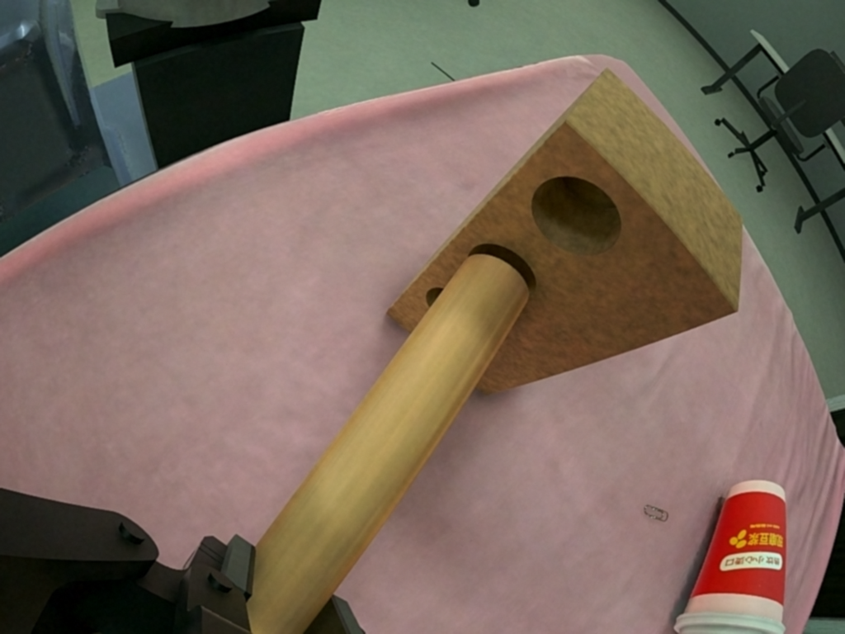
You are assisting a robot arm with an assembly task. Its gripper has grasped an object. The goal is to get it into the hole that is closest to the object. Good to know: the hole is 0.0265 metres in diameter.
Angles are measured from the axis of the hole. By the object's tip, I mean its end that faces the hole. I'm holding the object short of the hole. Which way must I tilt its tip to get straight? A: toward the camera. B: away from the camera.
B
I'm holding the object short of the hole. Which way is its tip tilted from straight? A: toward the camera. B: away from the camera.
A
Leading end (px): x=496, y=279
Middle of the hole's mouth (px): x=501, y=273
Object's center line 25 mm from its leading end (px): x=459, y=335
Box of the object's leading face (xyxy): [464, 252, 530, 305]
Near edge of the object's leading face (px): x=508, y=261
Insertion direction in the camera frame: [0.53, -0.71, 0.46]
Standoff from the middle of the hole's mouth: 0.3 cm
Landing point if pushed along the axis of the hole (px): x=500, y=273
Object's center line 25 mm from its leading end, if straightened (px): x=461, y=333
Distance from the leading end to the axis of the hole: 0.0 cm
